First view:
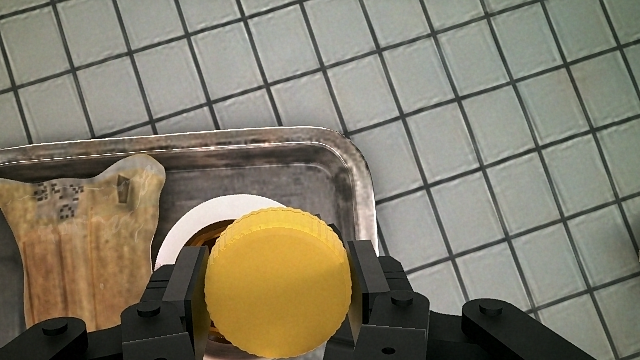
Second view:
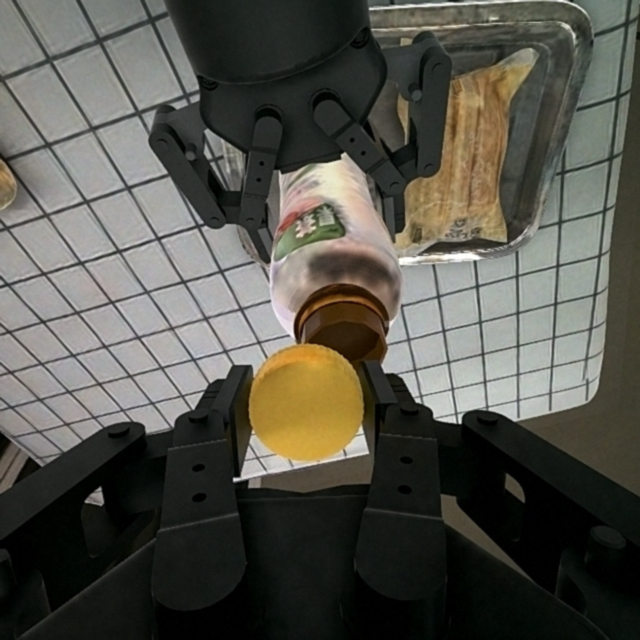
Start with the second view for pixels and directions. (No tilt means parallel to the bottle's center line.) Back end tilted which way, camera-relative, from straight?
Toward the camera.
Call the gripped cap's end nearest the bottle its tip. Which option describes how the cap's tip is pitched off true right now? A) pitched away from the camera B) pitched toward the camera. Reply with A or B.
A
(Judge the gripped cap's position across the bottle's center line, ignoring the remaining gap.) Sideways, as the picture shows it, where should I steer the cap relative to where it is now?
Further right
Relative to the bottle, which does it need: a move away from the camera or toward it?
toward
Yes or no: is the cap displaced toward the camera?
No
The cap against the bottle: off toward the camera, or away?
away
